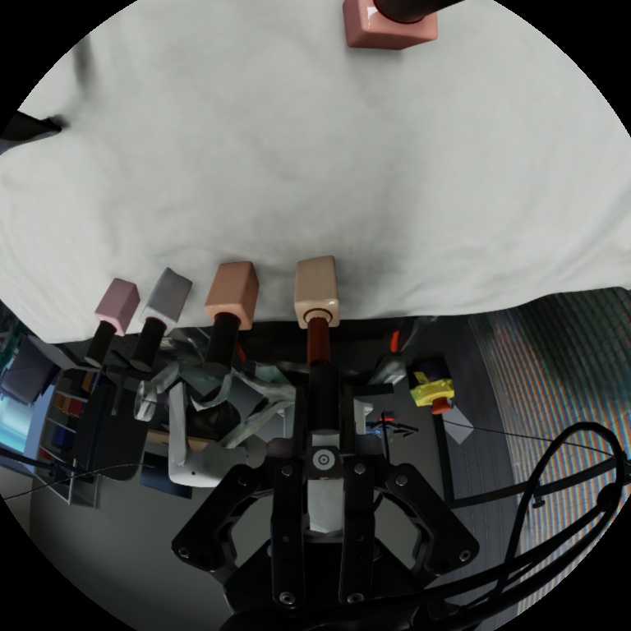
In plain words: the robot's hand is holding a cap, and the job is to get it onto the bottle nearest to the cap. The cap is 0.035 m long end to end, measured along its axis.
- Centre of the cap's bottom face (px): (324, 370)
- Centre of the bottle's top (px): (318, 364)
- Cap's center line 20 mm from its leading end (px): (325, 405)
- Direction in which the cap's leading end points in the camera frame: [0.01, -0.79, 0.61]
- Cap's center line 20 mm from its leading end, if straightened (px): (325, 405)
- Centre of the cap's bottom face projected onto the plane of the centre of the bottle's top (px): (324, 366)
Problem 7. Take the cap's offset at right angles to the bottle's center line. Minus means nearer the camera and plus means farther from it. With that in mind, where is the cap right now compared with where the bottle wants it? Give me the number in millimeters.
+3.2 mm
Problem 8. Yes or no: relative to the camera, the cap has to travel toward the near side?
Yes
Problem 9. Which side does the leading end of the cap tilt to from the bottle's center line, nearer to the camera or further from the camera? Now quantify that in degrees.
Nearer, 1°
